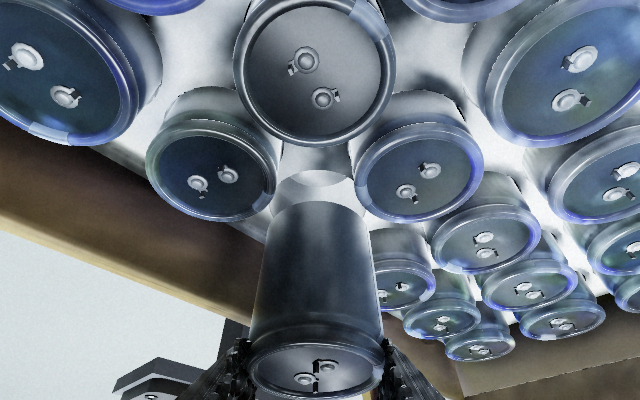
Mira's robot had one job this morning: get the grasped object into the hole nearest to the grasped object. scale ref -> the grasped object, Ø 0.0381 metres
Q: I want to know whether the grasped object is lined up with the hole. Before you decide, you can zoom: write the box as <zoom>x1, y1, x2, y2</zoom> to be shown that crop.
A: <zoom>90, 10, 480, 400</zoom>
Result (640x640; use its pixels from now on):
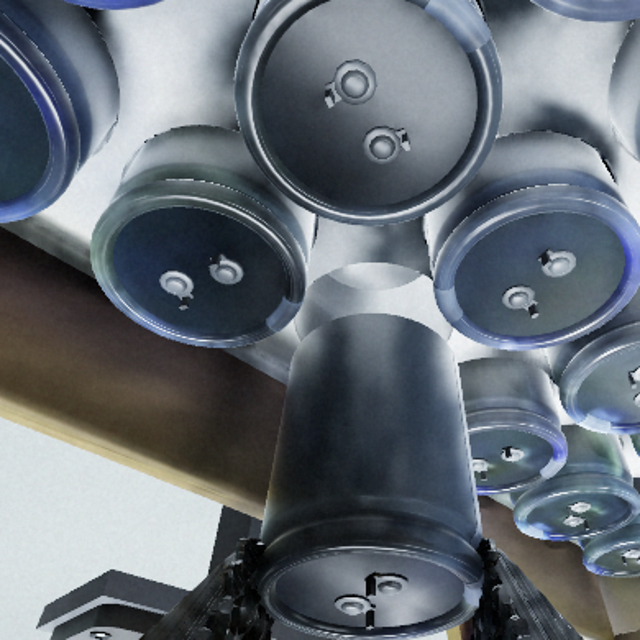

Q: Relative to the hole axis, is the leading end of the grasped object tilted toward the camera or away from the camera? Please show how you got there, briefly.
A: Leading end at (374, 372)
50 mm back along its center line: (370, 601)
If it were straight, that would be at (371, 609)
The difference has a component of 7.3 px toward the camera
At about 1.98 px/mm, that's 7.3 / 1.98 = 3.7 mm
Its back end leans asin(3.7 / 50) = 4° that way, so its leading end points away from the camera
=> Away

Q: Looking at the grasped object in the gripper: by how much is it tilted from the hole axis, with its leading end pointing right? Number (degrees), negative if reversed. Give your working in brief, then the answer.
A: Leading end at (374, 372)
50 mm back along its center line: (370, 601)
If it were straight, that would be at (371, 609)
The difference has a component of 1.0 px left
At about 6.14 px/mm, that's 1.0 / 6.14 = 0.2 mm
Its back end leans asin(0.2 / 50) = 0° that way
=> 0

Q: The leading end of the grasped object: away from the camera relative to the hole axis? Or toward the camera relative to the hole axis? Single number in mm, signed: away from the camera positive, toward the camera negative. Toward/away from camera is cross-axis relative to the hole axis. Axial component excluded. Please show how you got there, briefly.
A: Leading end at (374, 372), hole at (374, 324)
Gap along the axis ≈ 14.9 mm
Pushed straight in, it lands at (374, 325)
Its miss has a component of 1.0 px away from the camera
Scale that way ≈ 2.76 px/mm
Offset = 1.0 / 2.76 = 0.4 mm
=> 0.4

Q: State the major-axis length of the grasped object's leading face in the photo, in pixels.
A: 166 px

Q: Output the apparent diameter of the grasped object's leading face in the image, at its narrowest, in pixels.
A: 114 px

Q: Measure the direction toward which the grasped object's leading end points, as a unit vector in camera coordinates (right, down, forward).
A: [0.01, -0.65, 0.76]

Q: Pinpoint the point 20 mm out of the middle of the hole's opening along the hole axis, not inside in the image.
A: (373, 388)
